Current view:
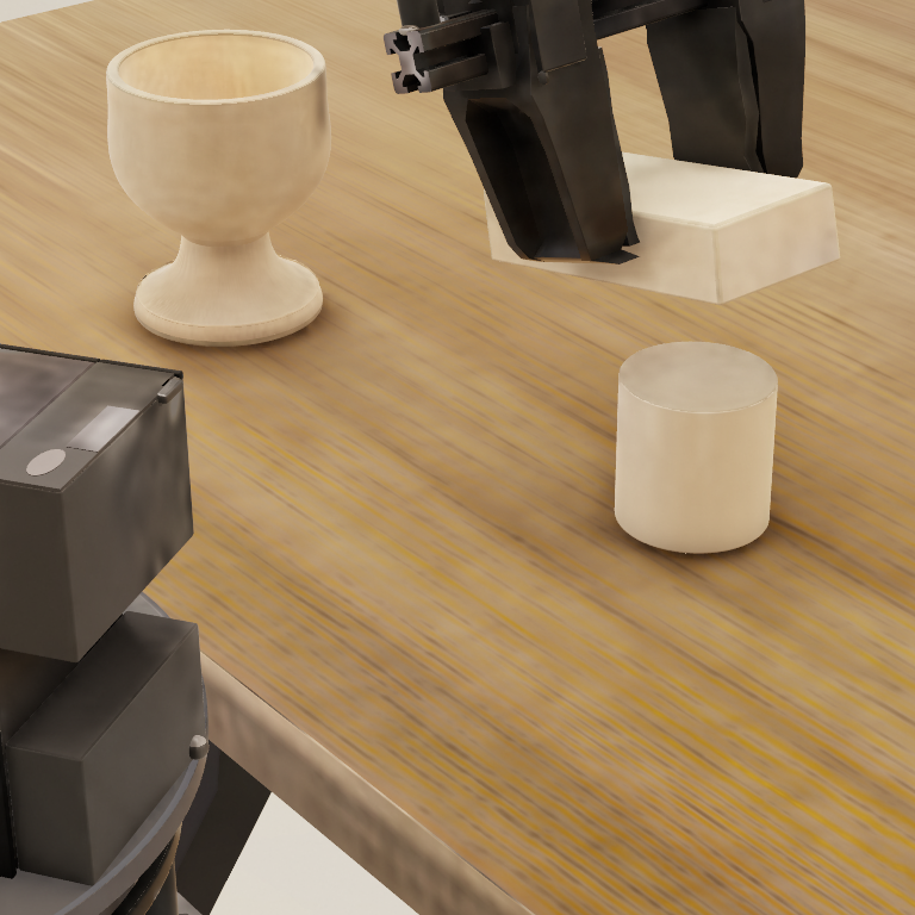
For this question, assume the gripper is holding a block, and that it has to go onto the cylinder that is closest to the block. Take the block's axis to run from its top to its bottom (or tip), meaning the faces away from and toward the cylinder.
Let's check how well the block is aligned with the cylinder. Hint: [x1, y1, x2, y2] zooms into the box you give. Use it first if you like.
[365, 0, 915, 550]
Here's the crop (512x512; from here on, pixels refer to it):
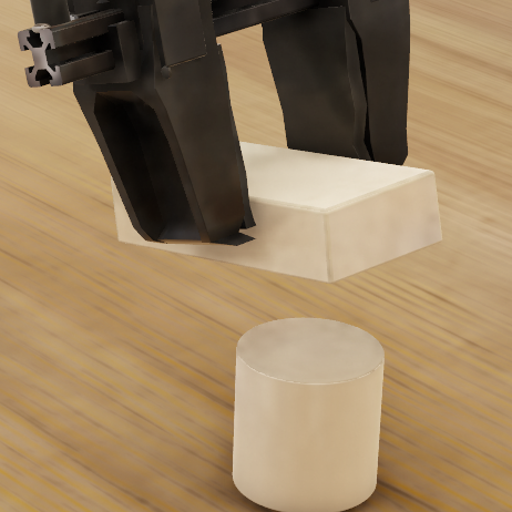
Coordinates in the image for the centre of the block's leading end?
[275, 241]
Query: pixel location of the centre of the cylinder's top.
[310, 349]
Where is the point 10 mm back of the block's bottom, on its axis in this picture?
[270, 193]
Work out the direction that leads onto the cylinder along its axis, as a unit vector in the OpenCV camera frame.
[0.01, 0.88, 0.47]
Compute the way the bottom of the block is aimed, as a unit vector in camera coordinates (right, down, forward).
[0.12, 0.93, 0.34]
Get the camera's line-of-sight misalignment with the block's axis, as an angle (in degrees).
74°
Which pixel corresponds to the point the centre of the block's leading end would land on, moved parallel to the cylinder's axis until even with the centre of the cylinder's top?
[272, 333]
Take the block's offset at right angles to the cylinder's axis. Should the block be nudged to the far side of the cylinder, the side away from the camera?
No
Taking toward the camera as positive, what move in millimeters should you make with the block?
7 mm
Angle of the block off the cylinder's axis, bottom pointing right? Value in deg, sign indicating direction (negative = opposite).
+8
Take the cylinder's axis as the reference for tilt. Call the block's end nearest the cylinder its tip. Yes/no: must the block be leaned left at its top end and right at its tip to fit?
no
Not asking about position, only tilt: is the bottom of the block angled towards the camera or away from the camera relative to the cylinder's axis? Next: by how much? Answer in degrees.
Towards, 7°
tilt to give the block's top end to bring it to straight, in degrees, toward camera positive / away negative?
+7°
